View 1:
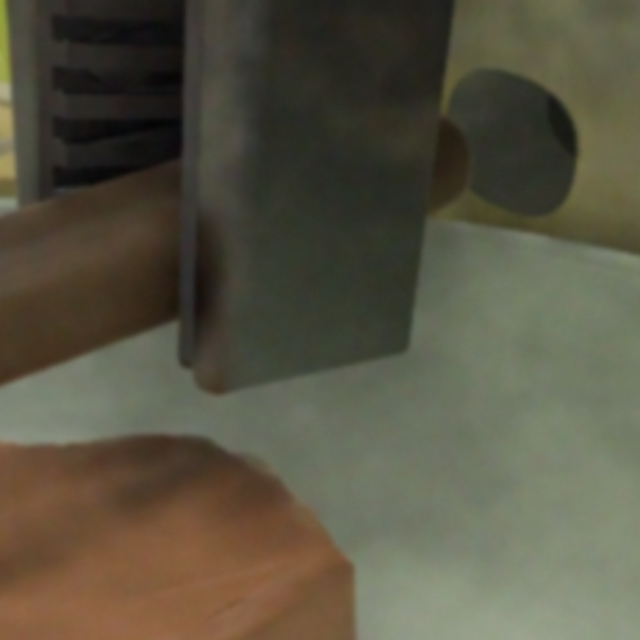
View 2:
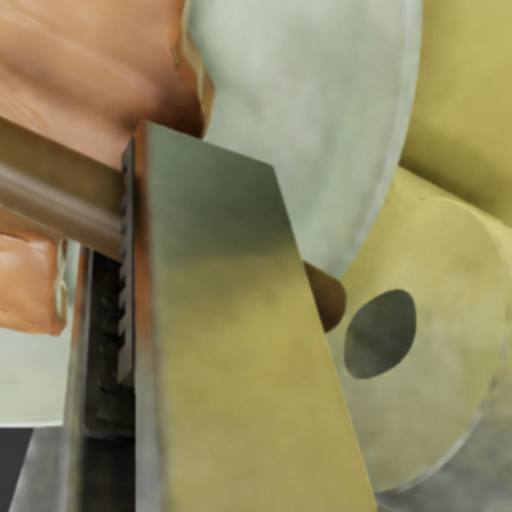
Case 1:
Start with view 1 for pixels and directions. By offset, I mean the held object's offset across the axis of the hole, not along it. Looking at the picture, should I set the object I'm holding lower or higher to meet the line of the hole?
lower

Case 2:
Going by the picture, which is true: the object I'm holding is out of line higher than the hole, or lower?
higher

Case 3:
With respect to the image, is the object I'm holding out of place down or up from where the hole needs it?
up
